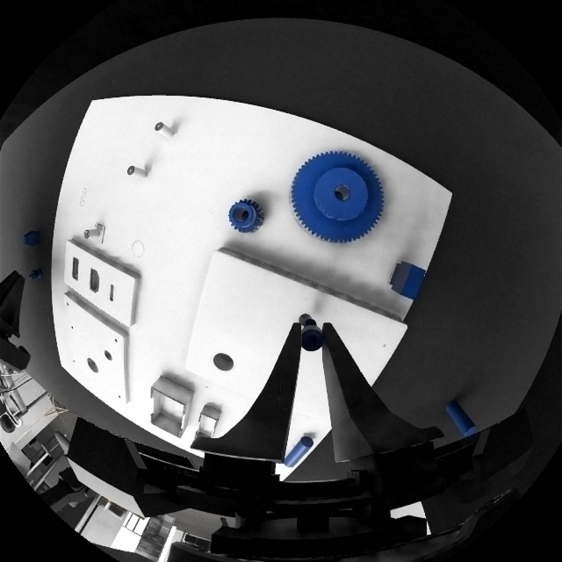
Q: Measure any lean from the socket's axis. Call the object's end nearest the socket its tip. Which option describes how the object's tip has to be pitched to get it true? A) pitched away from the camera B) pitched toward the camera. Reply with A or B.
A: B
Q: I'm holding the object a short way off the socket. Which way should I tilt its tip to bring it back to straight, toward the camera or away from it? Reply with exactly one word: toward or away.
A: toward
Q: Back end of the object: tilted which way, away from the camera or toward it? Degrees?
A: Toward the camera, 6°
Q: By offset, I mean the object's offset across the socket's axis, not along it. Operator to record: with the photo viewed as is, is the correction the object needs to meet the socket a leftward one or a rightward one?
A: Leftward
